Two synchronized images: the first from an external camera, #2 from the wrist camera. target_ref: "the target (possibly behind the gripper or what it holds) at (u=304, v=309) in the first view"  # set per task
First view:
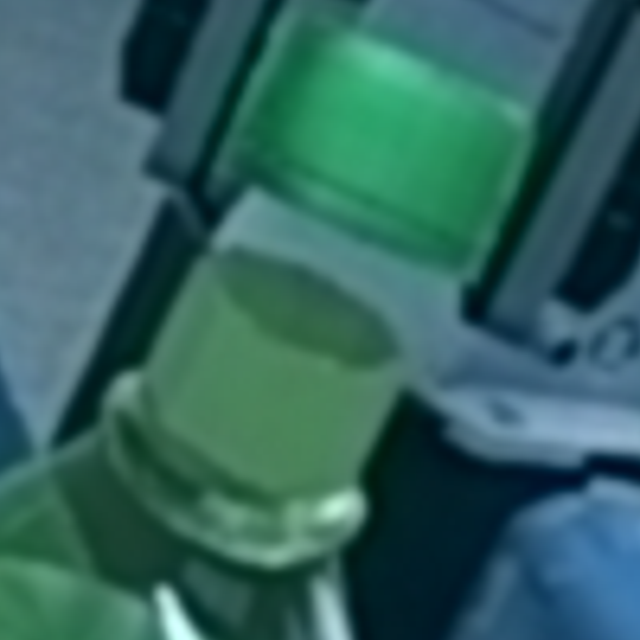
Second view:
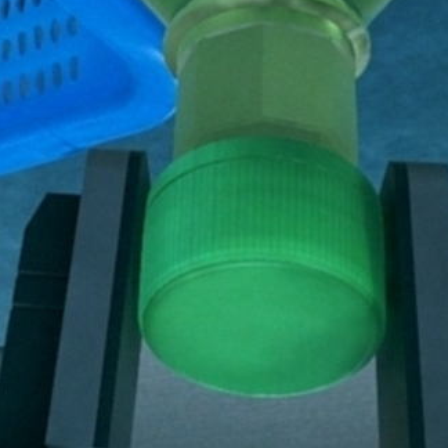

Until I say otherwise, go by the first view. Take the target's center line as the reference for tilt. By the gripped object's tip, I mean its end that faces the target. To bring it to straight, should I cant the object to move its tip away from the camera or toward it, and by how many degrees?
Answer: Tip away from the camera, 15°
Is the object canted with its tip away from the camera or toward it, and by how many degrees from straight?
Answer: Tip toward the camera, 15°
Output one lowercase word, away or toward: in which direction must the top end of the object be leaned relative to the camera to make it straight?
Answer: toward
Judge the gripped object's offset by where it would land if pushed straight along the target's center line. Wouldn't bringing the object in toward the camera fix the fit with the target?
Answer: Yes
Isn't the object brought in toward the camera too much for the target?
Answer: No
